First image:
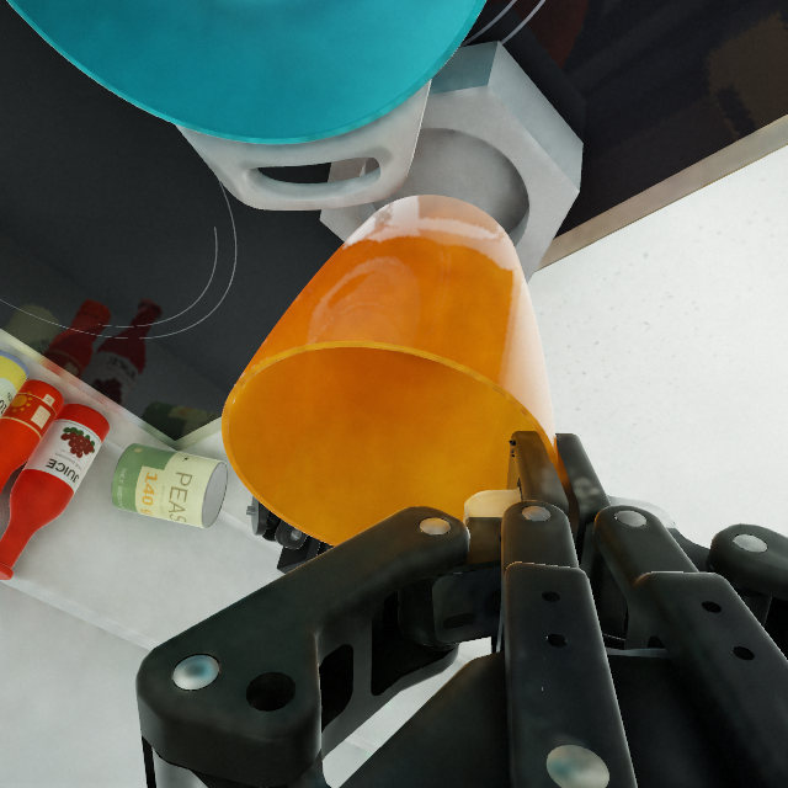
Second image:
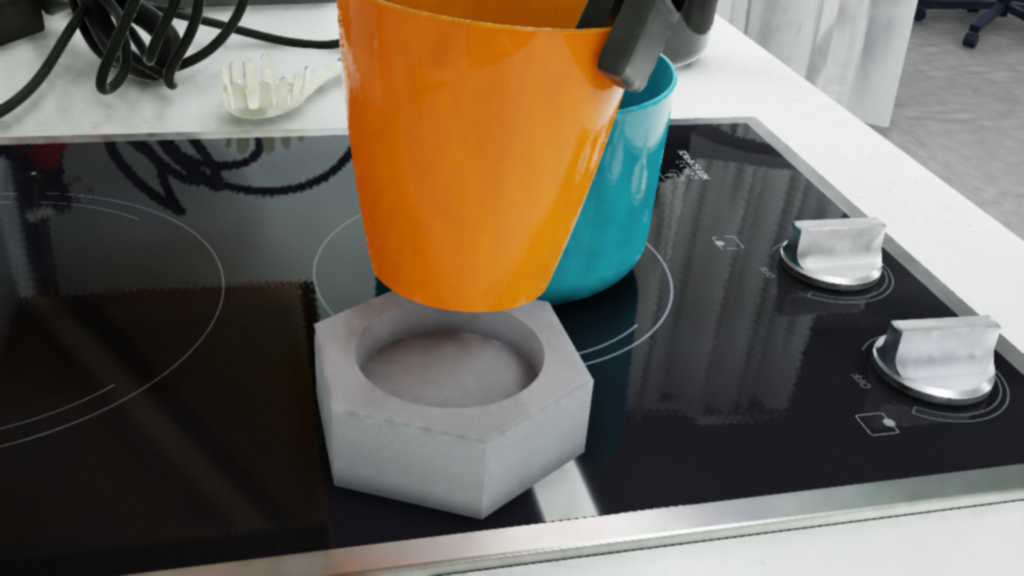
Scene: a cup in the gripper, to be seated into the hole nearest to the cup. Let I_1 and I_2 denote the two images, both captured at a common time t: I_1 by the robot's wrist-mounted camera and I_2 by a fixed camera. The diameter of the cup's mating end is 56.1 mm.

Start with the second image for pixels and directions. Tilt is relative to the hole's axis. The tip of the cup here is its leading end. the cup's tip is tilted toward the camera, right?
yes
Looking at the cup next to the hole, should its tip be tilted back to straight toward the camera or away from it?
Its tip should be tilted back away from the camera.
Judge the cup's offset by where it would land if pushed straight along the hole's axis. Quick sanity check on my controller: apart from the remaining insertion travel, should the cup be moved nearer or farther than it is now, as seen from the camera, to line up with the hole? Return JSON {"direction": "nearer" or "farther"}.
{"direction": "farther"}
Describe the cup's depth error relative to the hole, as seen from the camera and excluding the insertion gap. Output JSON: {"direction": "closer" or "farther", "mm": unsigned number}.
{"direction": "closer", "mm": 2.0}
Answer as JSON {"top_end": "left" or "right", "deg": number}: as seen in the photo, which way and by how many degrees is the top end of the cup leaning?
{"top_end": "right", "deg": 3}
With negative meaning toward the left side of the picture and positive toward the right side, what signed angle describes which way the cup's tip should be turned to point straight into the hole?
+3°
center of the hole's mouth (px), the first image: [441, 207]
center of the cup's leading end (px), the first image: [435, 267]
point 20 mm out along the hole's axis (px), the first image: [431, 247]
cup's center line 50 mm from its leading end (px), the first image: [405, 382]
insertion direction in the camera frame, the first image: [0.20, -0.77, 0.61]
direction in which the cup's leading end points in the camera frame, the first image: [0.19, -0.71, 0.68]
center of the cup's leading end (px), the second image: [460, 271]
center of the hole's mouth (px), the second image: [450, 349]
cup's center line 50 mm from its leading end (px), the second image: [479, 101]
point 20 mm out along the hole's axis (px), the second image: [452, 293]
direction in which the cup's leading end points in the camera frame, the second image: [-0.12, 0.89, 0.45]
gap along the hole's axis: 28.5 mm
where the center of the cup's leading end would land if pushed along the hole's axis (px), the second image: [456, 353]
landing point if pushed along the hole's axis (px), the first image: [449, 210]
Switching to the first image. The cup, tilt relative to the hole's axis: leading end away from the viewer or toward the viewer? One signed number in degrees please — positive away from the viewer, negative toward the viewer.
+5
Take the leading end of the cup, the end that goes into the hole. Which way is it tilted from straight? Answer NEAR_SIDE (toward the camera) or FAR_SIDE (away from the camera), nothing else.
FAR_SIDE
